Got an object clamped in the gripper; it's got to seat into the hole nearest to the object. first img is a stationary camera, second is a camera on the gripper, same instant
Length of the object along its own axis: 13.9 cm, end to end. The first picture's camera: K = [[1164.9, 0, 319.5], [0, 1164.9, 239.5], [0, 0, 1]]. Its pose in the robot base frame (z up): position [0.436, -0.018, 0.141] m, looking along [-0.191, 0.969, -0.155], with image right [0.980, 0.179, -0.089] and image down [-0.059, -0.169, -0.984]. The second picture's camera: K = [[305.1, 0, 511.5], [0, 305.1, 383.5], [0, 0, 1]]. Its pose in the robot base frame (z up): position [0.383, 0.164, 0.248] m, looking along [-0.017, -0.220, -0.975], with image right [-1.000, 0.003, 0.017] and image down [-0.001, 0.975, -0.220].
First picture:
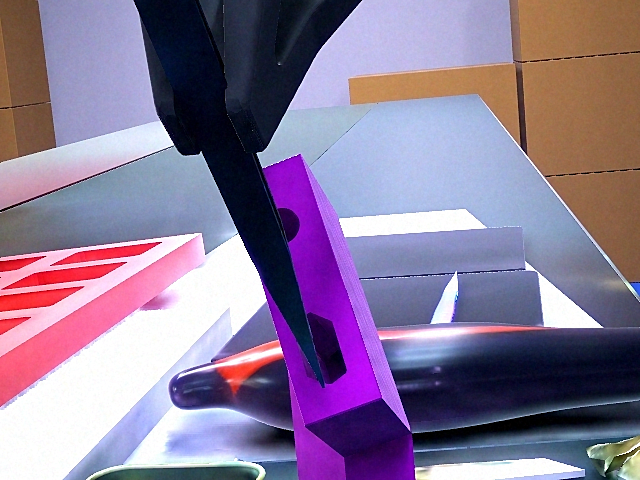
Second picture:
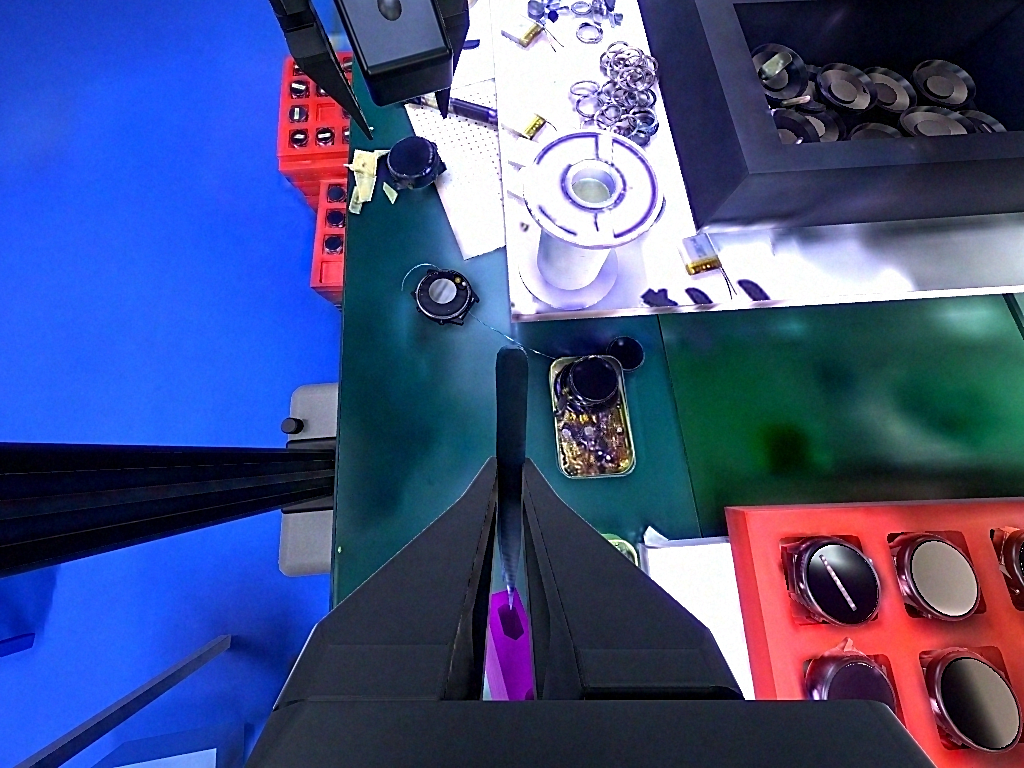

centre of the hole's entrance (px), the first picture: (319, 348)
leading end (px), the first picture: (317, 362)
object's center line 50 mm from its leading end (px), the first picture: (265, 235)
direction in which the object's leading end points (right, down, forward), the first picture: [0.20, 0.57, 0.80]
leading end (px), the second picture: (507, 594)
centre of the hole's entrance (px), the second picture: (510, 620)
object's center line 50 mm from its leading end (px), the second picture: (508, 537)
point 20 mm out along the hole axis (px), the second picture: (511, 590)
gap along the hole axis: 10.1 mm
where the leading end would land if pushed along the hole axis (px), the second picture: (506, 608)
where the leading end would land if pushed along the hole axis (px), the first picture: (327, 372)
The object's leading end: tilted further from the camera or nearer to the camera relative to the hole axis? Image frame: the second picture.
further
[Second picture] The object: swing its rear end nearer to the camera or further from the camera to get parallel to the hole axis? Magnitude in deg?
further, 15°
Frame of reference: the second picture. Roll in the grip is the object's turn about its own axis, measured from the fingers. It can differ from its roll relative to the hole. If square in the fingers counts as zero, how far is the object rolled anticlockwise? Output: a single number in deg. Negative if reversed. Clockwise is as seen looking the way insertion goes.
+17
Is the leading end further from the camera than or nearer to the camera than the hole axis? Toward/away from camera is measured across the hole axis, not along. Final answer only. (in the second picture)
further
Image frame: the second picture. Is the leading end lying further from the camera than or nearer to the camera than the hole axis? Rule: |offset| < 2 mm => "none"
further
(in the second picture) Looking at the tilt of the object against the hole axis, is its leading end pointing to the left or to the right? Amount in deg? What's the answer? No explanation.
0°
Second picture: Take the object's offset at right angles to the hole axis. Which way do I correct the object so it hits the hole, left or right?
right
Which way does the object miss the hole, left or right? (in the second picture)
left
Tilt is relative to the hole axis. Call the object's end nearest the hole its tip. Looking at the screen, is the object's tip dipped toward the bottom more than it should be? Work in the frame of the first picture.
Yes
